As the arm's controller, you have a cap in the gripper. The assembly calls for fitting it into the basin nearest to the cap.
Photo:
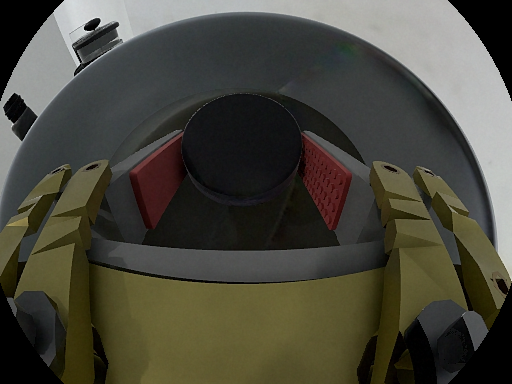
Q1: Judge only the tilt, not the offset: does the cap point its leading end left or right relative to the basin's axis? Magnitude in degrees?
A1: right, 2°

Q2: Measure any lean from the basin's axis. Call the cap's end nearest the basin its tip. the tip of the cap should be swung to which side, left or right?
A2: left

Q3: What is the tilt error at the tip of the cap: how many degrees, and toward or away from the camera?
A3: 9° away from the camera

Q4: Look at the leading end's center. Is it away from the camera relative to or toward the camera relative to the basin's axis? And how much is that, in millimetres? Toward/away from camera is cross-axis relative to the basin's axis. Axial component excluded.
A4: toward, 3.6 mm

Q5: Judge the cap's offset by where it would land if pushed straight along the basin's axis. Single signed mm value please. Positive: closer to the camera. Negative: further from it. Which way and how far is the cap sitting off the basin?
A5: 3.6
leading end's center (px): (242, 150)
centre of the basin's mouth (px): (221, 155)
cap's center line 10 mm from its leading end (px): (241, 140)
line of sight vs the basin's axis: 37°
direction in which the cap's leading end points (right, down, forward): [-0.04, 0.29, 0.96]
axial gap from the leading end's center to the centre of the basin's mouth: 6.7 mm
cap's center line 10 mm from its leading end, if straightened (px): (241, 137)
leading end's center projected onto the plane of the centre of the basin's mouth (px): (242, 157)
